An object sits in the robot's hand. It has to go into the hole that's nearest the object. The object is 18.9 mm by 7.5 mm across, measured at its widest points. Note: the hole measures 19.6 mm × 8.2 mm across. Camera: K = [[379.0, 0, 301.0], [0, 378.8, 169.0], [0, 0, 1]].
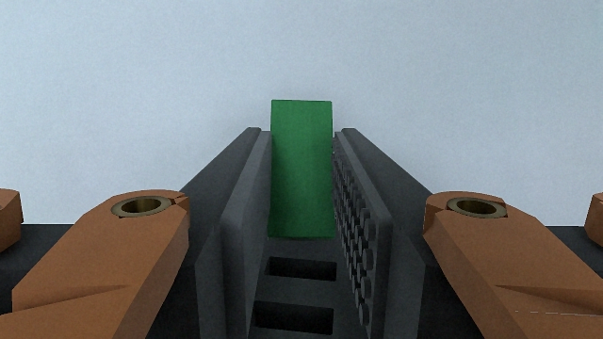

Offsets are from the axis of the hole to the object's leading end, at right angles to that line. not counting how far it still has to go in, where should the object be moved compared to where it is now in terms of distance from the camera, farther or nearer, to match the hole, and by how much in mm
nearer, 5.9 mm

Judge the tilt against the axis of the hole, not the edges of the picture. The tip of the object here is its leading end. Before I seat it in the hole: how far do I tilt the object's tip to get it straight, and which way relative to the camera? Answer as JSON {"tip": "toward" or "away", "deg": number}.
{"tip": "away", "deg": 42}

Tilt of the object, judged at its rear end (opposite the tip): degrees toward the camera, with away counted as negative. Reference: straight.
-42°
